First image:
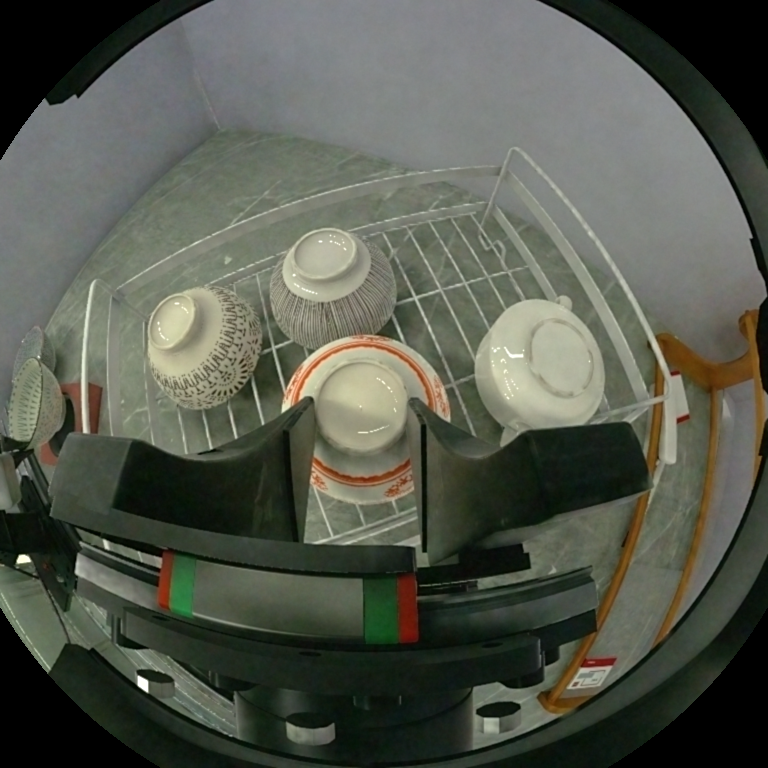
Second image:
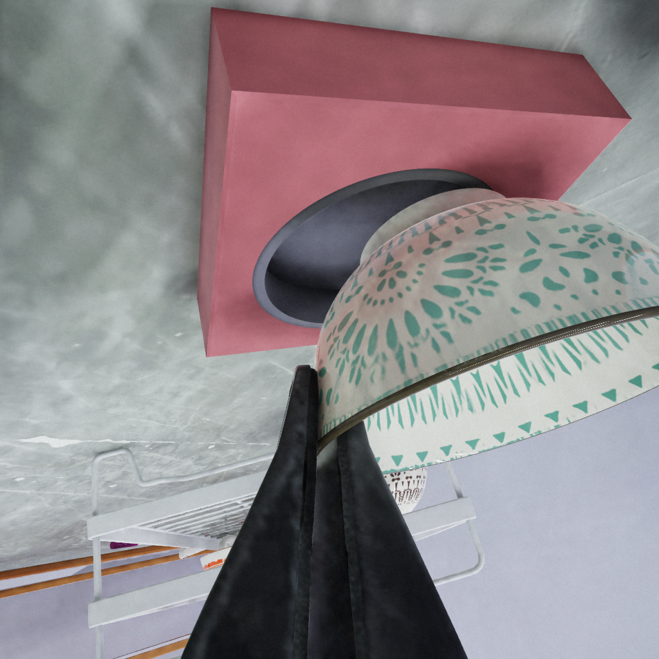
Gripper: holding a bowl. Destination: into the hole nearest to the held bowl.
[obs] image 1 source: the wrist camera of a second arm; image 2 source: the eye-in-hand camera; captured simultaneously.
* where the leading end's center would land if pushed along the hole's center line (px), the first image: (57, 412)
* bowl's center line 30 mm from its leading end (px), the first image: (41, 407)
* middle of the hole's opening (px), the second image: (378, 265)
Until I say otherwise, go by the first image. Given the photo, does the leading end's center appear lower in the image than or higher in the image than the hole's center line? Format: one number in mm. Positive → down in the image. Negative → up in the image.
-15.3
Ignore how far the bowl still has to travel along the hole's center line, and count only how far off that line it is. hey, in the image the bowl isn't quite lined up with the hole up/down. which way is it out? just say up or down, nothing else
up
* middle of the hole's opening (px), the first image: (60, 424)
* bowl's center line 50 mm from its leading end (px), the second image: (491, 377)
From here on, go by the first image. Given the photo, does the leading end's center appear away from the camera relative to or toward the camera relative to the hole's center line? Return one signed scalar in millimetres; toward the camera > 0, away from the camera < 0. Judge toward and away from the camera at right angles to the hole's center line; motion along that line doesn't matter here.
-13.8
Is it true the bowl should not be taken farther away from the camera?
Yes
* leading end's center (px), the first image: (57, 412)
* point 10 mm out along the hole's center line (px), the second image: (386, 288)
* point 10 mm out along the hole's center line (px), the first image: (55, 423)
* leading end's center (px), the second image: (434, 243)
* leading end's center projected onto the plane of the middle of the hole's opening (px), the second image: (433, 240)
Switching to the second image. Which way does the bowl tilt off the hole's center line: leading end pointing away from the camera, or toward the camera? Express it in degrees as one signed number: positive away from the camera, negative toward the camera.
0
